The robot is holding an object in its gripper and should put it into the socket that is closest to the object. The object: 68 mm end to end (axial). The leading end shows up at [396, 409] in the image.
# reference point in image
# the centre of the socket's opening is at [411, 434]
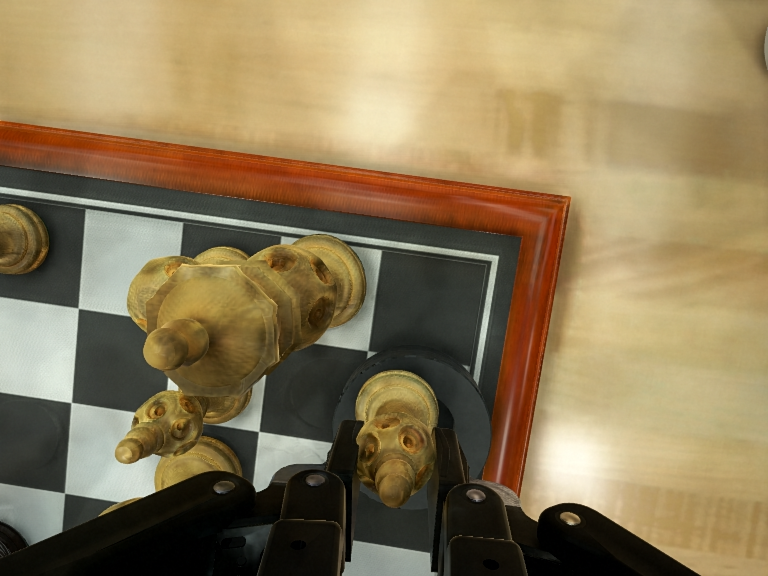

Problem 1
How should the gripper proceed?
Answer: Tilt the object's back end 3° farther from the camera, pivoting on its leading end. Shift the object 5.6 mm right and 11.8 mm farther from the camera. Then slide it straight in.
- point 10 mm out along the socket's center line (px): [411, 445]
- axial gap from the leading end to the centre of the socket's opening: 8.0 mm
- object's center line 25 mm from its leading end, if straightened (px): [394, 436]
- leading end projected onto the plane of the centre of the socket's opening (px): [397, 402]
